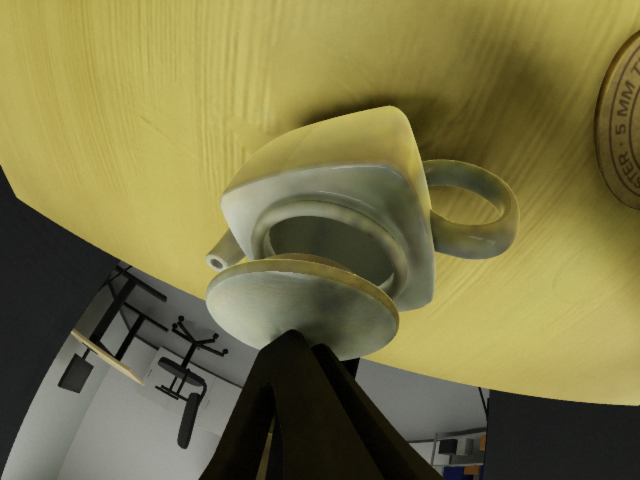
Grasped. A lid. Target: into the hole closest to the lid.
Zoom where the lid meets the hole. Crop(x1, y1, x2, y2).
crop(170, 130, 450, 410)
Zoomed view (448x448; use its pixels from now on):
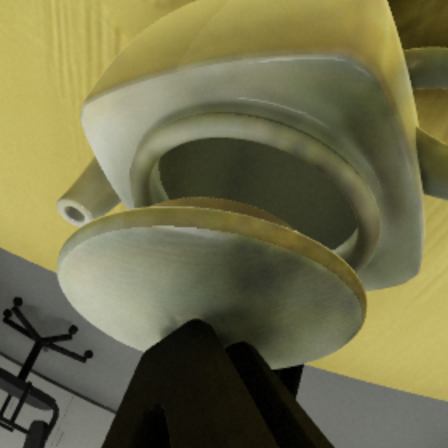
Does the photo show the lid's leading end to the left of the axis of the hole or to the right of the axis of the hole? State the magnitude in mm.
left, 3 mm
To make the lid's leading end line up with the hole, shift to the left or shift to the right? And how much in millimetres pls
right, 3 mm
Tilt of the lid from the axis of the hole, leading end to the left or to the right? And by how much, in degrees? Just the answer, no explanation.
left, 9 degrees
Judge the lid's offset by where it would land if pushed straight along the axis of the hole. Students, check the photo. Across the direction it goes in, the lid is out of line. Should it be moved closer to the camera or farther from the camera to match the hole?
Closer
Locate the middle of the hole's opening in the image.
[246, 226]
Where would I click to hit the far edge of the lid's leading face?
[203, 299]
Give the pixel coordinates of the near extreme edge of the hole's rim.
[275, 149]
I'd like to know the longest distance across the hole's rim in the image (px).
224 px
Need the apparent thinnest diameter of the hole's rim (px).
137 px
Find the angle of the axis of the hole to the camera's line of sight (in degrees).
53 degrees
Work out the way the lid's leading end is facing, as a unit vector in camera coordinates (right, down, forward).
[0.11, -0.73, 0.67]
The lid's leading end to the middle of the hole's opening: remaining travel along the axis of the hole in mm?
4 mm
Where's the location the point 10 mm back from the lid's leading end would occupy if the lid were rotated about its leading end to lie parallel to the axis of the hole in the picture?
[200, 301]
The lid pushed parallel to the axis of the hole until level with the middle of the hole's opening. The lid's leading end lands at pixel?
[222, 242]
